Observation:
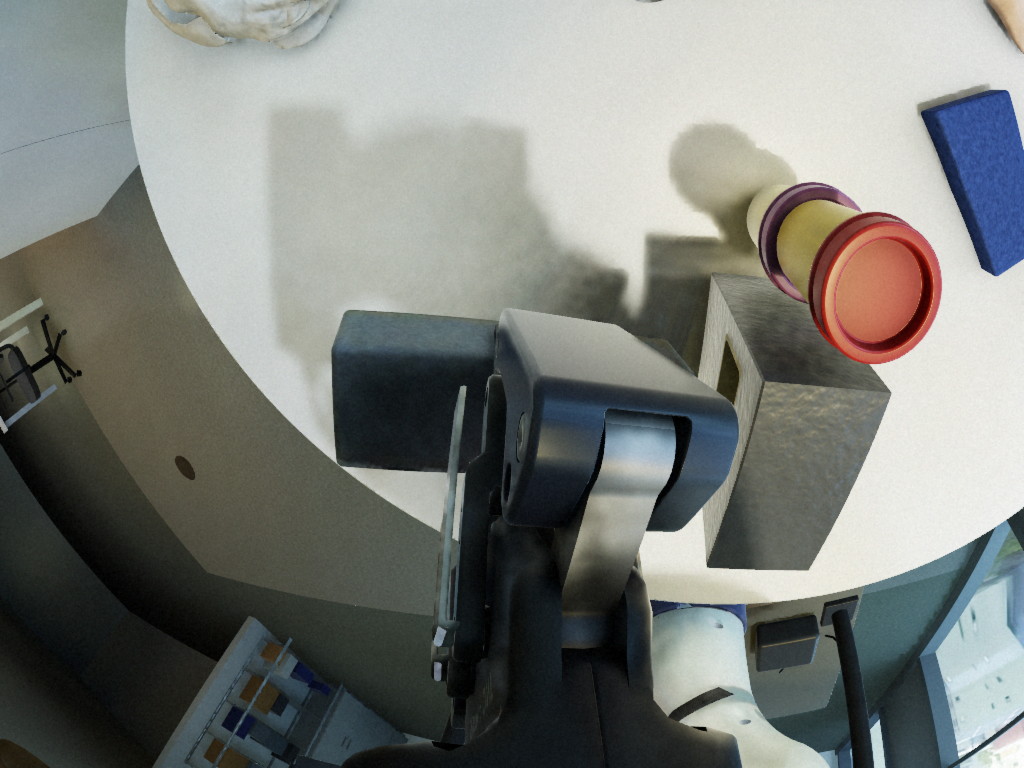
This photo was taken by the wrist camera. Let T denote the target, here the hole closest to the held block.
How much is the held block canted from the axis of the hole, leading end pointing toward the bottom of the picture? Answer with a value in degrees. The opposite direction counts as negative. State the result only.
-1
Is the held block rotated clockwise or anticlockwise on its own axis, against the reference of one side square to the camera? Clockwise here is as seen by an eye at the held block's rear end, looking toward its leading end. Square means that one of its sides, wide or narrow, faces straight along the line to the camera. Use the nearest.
Clockwise
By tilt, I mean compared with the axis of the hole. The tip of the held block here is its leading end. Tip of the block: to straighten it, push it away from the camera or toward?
Toward
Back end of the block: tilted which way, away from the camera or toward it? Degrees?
Toward the camera, 27°
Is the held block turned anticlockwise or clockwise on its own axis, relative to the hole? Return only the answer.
Clockwise
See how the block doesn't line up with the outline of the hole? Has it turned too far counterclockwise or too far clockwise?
clockwise
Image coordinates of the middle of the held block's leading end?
(661, 408)
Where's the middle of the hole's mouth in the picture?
(721, 414)
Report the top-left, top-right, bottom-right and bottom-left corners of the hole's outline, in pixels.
(726, 337), (740, 375), (712, 489), (705, 443)
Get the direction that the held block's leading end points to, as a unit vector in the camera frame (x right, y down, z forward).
[0.97, 0.06, 0.23]
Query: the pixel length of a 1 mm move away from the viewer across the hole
0.5
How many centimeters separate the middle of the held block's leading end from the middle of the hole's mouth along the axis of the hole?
2.54 cm
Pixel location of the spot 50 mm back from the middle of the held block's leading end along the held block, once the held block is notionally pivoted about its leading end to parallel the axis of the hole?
(542, 398)
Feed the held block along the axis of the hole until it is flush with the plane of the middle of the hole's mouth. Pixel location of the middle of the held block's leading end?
(721, 412)
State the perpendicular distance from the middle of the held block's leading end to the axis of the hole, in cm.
0.07 cm
